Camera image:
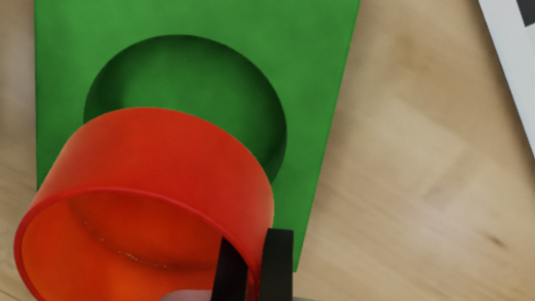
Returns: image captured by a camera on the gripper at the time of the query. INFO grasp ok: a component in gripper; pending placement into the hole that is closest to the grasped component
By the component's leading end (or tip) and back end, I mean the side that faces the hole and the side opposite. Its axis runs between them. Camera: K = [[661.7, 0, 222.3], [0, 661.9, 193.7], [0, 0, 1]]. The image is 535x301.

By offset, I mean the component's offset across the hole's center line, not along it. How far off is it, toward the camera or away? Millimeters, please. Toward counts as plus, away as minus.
-3 mm

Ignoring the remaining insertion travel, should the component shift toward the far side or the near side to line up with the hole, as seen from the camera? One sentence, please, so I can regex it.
It should shift toward the near side.

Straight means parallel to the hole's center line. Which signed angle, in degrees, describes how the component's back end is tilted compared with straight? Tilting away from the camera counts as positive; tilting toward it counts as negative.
+12.7°

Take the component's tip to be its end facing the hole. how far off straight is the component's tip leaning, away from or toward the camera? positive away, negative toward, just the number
-12.7°

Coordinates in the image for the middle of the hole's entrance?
(183,135)

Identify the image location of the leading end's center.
(166,192)

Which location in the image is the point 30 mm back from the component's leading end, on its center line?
(139,272)

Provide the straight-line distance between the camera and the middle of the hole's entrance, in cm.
21.4 cm

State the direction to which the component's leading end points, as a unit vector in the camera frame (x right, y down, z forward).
[0.16, -0.67, 0.72]

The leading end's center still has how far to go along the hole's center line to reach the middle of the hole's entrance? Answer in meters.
0.031 m

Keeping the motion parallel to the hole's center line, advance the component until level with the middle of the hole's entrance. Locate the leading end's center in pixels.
(183,143)

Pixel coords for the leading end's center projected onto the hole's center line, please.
(166,183)

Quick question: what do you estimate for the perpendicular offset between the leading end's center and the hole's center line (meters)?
0.003 m
